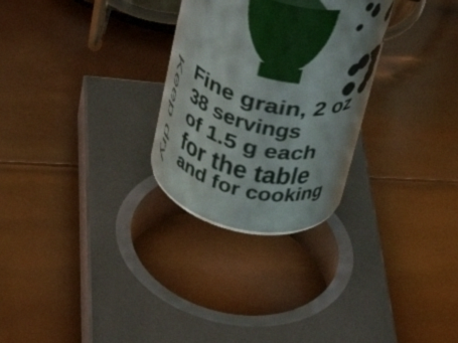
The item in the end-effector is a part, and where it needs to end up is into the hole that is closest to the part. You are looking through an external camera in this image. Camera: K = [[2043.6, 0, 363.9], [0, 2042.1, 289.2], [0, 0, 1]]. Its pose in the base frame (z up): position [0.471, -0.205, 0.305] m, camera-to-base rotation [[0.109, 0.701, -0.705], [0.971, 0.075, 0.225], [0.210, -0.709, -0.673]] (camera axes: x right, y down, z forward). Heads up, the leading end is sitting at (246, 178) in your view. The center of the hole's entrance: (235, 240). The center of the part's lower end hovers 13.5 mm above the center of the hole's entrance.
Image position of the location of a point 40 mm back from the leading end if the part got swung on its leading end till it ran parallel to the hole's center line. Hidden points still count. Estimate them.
(280, 27)

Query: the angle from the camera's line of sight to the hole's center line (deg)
48.1 deg

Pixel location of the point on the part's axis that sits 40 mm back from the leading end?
(284, 17)

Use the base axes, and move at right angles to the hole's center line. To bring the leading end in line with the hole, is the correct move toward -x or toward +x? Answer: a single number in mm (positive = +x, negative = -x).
5

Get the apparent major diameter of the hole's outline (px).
211 px

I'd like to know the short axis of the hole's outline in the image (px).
139 px

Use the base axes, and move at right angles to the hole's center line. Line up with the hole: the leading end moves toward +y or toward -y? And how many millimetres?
0 mm

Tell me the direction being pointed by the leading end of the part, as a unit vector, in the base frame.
[0.09, -0.03, -1.00]

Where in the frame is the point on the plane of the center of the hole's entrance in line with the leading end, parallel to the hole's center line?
(235, 225)

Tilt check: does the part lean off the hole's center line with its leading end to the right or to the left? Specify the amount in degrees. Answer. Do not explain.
Left, 0.4 deg

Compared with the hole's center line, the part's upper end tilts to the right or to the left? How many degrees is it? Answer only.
Right, 0.4 deg

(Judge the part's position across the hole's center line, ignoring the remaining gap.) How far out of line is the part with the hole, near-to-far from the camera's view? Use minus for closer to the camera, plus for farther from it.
+5 mm

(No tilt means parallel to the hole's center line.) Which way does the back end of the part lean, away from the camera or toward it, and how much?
Away from the camera, 5.5 degrees.

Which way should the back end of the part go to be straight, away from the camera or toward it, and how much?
Toward the camera, 5.5 degrees.

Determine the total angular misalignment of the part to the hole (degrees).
5.5 deg
